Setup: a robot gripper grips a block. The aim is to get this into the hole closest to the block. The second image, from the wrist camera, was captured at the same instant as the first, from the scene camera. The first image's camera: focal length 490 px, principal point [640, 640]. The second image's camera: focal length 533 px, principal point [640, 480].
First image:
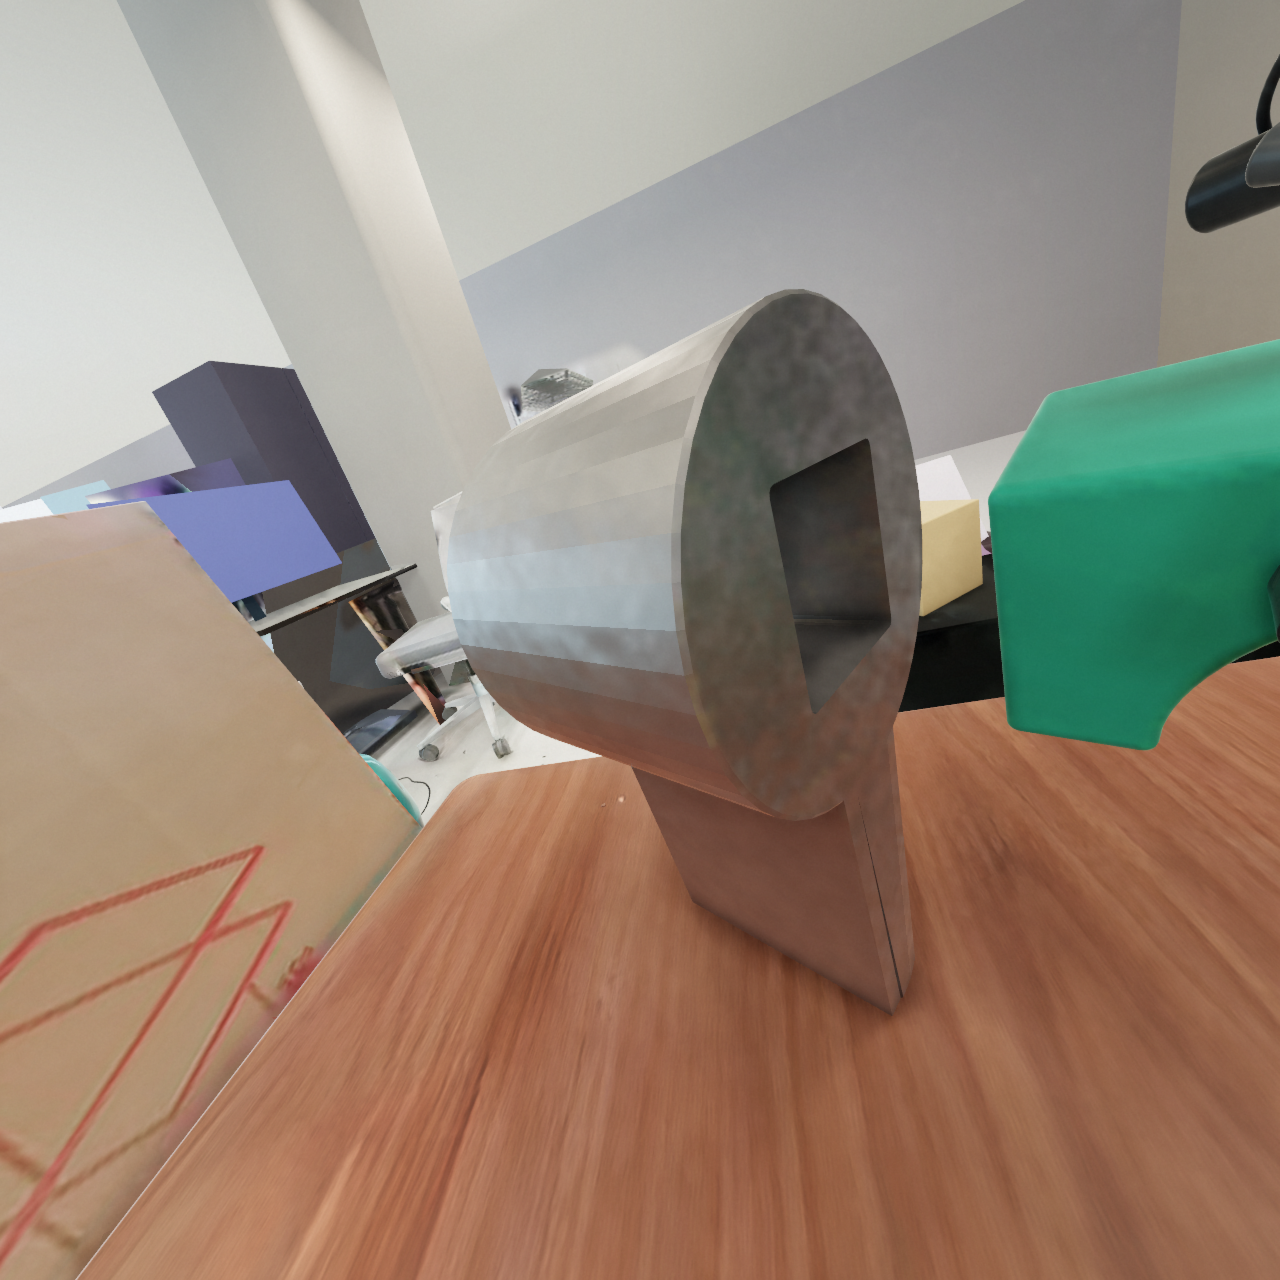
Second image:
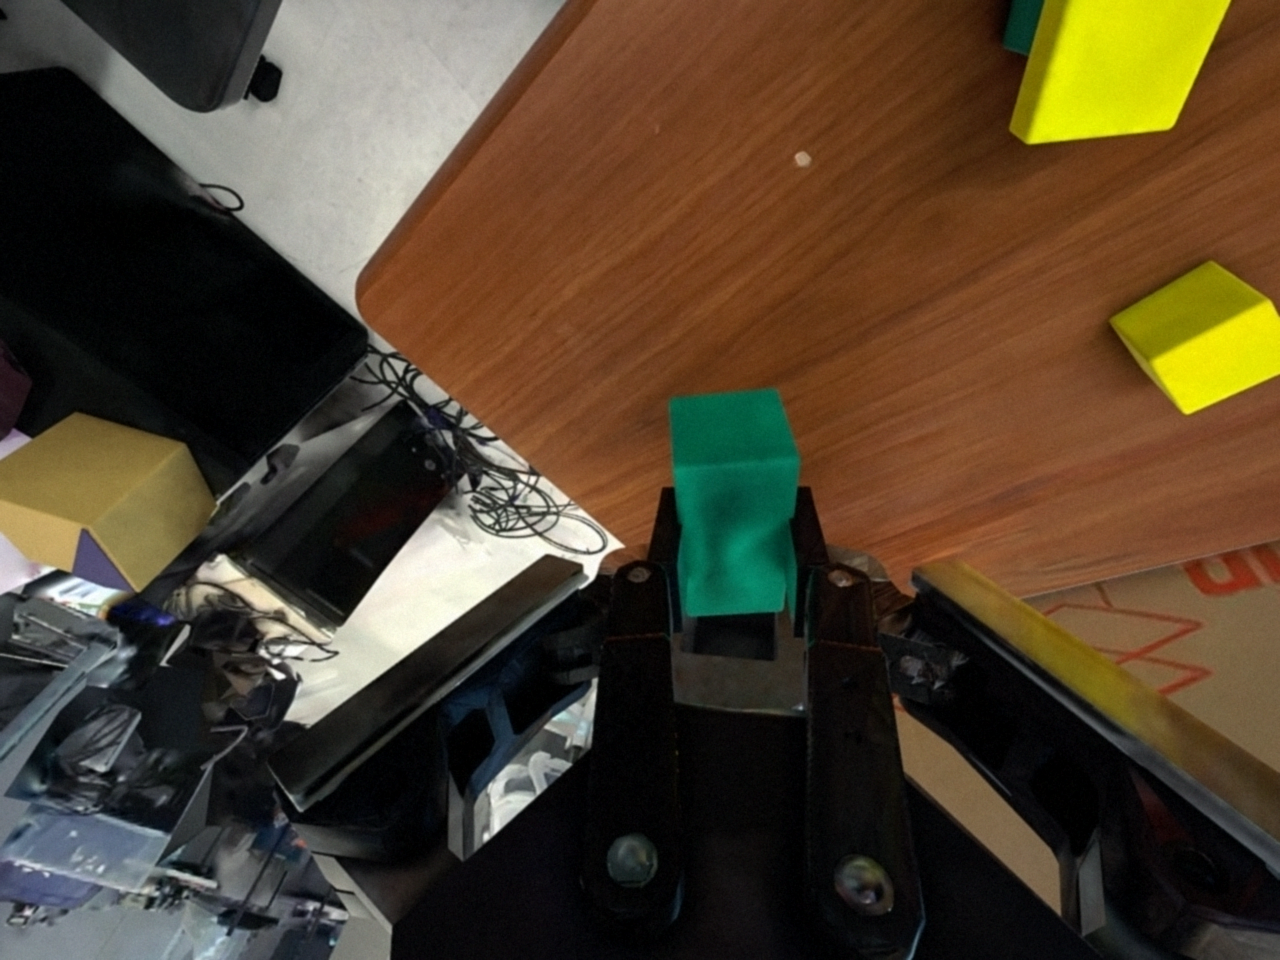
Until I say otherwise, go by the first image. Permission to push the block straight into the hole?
No. Twist the block 10° clockwise, as seen from its back end. Then guide it straight in.
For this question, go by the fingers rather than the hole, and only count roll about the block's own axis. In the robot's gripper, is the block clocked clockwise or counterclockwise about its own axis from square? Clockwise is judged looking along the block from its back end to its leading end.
counterclockwise
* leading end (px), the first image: [1024, 559]
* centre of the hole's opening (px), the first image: [842, 569]
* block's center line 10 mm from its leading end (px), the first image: [1145, 554]
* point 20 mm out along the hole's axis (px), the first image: [1005, 561]
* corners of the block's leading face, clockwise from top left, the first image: [1043, 390], [1049, 599], [1004, 733], [983, 493]
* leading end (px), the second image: [729, 575]
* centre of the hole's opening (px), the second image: [730, 613]
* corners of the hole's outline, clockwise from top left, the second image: [689, 572], [777, 577], [778, 661], [679, 652]
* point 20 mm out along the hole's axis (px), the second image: [729, 578]
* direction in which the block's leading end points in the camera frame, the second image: [0.11, 0.73, 0.67]
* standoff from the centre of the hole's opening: 22 mm
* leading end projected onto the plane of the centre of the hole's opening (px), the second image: [730, 613]
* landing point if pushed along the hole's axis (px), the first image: [842, 568]
